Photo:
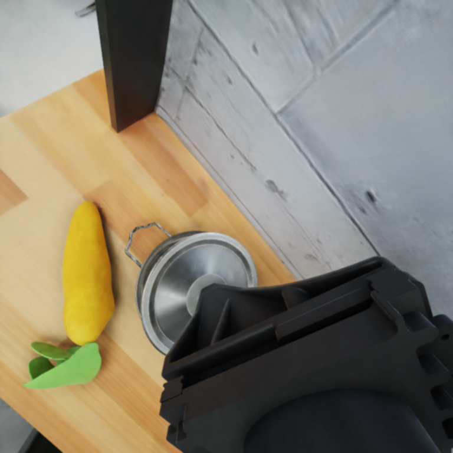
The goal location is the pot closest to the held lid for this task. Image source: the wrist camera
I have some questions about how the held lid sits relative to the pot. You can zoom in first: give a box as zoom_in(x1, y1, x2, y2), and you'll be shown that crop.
zoom_in(70, 170, 310, 410)
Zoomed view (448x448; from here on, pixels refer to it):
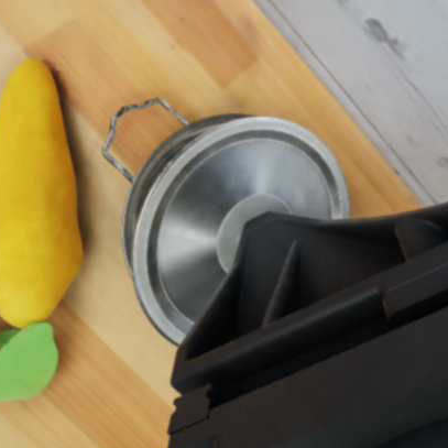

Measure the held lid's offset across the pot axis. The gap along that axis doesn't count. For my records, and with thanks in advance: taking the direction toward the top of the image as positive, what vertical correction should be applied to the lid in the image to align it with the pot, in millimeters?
+3.4 mm

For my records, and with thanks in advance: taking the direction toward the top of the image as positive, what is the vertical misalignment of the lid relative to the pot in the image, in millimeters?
-3.4 mm

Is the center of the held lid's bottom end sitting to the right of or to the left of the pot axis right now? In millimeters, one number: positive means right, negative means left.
2.9

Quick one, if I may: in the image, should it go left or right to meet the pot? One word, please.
left

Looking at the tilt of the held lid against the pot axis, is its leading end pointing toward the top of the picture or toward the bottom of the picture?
up

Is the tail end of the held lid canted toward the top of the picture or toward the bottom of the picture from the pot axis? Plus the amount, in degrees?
10° down
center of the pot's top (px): [237, 221]
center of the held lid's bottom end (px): [253, 234]
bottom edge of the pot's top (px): [236, 337]
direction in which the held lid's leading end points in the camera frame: [-0.53, -0.07, 0.85]

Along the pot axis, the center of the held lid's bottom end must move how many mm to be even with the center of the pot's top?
Unclear from nearly end-on: about 6 to 28 mm. A side view would help.
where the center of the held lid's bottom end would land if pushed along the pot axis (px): [244, 228]
